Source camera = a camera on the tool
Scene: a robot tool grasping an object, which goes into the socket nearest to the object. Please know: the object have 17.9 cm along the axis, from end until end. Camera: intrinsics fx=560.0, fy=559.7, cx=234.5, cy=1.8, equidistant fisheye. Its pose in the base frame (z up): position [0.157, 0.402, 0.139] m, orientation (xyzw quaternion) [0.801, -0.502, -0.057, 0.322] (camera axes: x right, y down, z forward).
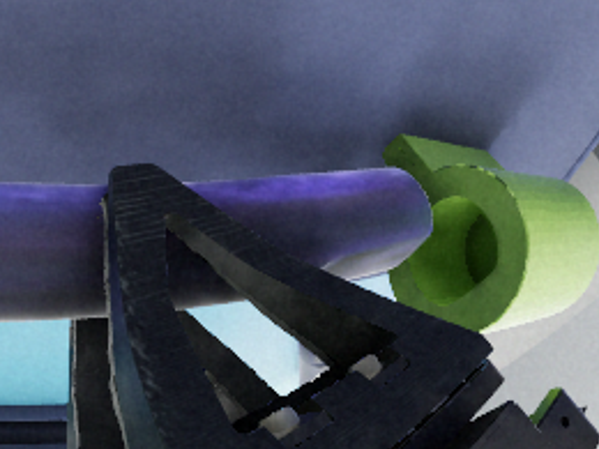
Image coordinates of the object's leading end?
(394, 218)

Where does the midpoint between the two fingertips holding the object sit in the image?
(111, 221)

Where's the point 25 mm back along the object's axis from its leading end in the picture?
(337, 227)

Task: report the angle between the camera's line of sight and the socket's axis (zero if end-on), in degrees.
36 degrees

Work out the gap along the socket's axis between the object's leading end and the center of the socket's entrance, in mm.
5.2 mm

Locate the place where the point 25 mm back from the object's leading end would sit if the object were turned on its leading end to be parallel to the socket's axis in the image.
(338, 214)

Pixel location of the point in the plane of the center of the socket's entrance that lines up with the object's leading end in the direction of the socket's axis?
(404, 218)

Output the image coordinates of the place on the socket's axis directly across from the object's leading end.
(440, 252)

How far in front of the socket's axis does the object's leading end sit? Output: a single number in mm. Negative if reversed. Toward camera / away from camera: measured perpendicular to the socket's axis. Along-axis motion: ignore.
-20.0

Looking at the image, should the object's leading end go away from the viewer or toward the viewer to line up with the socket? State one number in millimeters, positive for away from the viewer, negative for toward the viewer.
-20.0

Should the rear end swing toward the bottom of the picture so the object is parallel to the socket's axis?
No

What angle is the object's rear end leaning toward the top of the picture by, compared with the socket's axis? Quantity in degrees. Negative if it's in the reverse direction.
-10

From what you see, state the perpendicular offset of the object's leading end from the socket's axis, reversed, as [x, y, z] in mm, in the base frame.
[9.6, 0.0, 20.5]

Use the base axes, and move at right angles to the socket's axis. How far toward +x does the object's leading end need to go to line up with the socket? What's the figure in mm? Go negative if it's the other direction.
+9.6

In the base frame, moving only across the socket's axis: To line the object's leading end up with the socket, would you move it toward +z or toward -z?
+z

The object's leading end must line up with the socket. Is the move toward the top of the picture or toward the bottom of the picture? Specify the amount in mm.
Down, 10.7 mm

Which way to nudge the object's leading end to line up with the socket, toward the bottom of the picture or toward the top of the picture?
Down
